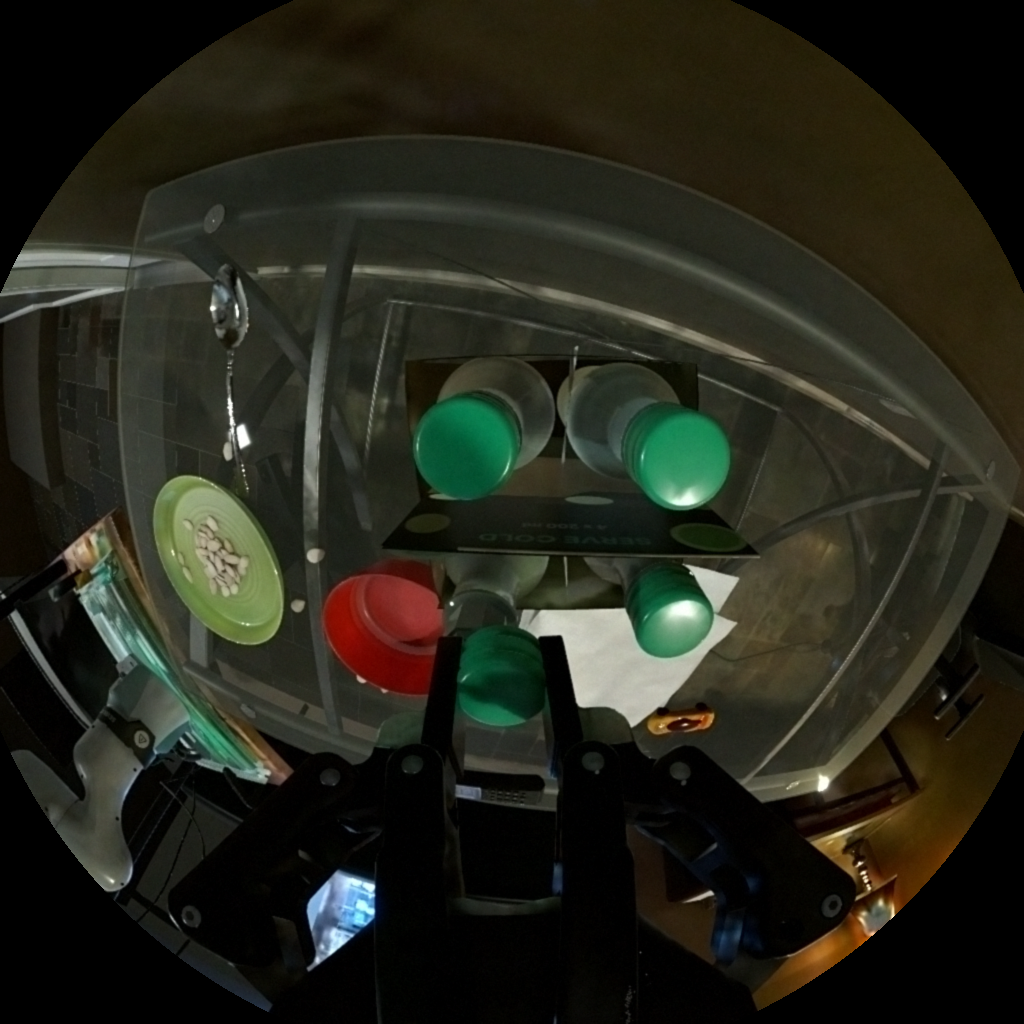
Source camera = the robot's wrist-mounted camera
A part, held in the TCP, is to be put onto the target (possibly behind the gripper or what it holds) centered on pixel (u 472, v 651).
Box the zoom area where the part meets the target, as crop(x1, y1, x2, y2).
crop(430, 570, 620, 760)
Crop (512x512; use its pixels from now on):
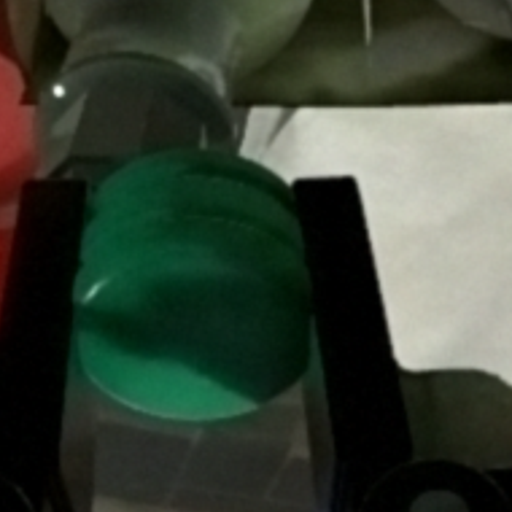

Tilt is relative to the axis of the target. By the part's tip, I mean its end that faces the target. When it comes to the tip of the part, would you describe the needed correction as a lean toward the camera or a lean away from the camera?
Toward

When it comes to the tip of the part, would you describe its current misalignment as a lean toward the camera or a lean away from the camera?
Away

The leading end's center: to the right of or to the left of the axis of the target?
Right

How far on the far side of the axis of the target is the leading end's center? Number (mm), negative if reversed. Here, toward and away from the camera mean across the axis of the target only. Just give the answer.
-3.1

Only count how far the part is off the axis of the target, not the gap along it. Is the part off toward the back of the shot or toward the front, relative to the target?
Toward the front
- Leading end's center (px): (195, 240)
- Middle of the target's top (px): (115, 219)
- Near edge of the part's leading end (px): (213, 147)
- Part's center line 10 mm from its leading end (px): (194, 300)
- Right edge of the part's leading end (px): (309, 252)
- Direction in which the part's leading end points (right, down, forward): [-0.01, -0.30, 0.95]
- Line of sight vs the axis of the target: 43°

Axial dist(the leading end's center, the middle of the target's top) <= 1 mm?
No
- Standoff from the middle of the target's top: 4.4 mm
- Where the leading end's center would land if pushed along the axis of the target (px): (199, 213)
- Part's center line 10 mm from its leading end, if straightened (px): (187, 305)
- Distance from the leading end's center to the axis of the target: 9.8 mm
